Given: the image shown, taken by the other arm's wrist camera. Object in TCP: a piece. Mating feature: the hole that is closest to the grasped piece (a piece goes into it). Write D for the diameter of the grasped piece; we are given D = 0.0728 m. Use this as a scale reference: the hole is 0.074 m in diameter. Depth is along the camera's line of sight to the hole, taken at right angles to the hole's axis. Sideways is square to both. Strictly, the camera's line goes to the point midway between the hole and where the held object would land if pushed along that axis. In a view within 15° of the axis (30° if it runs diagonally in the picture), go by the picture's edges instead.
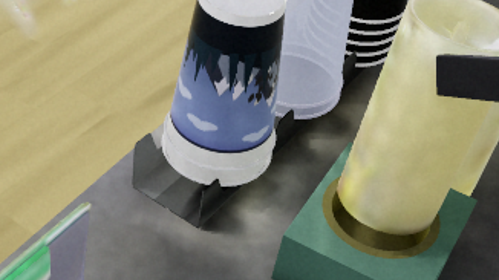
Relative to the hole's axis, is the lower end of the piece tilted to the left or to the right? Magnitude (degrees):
Left, 1.6°
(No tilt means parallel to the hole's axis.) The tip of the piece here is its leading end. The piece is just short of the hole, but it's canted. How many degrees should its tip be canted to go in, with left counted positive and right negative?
-1.6°
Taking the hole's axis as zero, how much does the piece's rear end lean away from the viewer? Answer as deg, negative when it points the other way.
7.6
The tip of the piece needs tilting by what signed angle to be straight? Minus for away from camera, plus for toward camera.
-7.6°
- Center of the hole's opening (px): [381, 212]
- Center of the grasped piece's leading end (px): [385, 201]
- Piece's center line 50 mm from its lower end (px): [409, 146]
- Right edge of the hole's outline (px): [429, 230]
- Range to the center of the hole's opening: 63.7 cm
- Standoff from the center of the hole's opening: 12.6 mm
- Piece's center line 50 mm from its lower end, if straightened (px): [405, 151]
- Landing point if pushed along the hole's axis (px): [380, 213]
